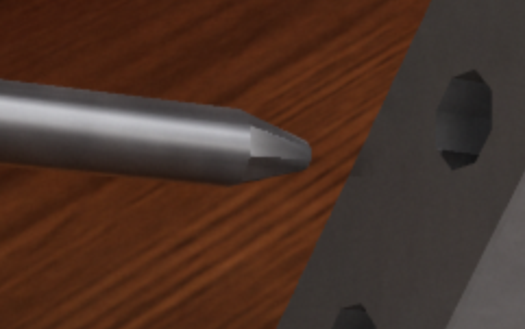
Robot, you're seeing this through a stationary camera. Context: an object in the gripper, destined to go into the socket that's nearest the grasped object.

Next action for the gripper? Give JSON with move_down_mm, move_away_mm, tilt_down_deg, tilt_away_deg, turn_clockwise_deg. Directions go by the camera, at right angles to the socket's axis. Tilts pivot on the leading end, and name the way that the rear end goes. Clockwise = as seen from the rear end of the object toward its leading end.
{"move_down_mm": -5.5, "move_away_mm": -5.3, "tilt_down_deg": -1, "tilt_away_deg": 0, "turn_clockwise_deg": 0}
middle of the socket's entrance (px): [463, 119]
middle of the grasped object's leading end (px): [306, 156]
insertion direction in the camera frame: [0.75, 0.16, 0.64]
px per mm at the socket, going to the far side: 6.0
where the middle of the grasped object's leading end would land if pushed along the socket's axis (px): [423, 173]
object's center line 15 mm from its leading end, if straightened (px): [155, 135]
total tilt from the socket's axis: 1.5°
